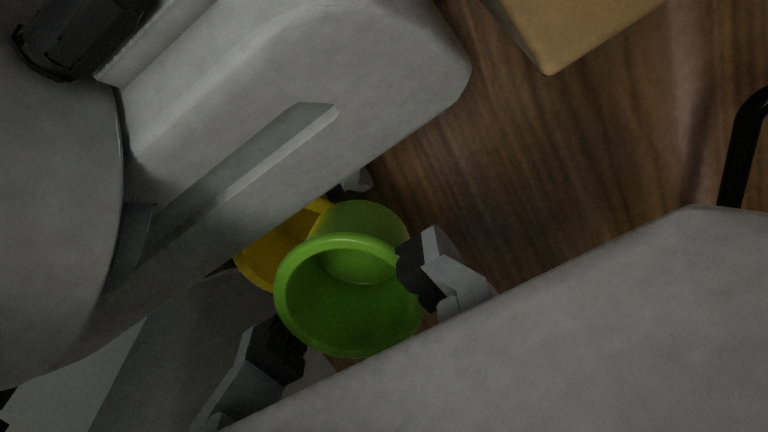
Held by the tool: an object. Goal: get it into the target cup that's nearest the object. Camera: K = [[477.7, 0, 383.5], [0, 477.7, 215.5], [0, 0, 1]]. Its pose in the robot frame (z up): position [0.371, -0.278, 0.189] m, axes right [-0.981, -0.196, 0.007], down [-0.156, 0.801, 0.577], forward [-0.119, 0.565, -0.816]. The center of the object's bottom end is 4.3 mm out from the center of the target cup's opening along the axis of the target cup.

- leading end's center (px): [360, 243]
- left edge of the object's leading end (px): [311, 234]
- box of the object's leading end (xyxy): [311, 198, 410, 284]
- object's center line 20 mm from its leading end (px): [354, 272]
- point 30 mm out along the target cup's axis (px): [284, 305]
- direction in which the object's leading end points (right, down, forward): [0.07, -0.47, 0.88]
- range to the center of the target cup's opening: 20.1 cm
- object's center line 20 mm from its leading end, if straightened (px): [358, 278]
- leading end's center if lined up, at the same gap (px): [294, 259]
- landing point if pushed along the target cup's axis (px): [360, 237]
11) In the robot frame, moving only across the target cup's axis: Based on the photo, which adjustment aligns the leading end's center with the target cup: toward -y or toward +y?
+y
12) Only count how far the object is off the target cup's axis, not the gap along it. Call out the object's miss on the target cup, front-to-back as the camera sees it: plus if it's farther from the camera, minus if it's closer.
-12 mm
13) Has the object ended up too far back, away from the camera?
No
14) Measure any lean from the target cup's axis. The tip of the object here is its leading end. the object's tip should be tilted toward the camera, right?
yes
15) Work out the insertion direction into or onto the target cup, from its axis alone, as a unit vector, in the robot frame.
[0.00, 0.00, -1.00]
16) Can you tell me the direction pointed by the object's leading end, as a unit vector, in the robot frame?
[-0.10, 0.11, -0.99]
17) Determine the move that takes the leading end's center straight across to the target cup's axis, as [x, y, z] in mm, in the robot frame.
[24.9, 12.9, 0.0]
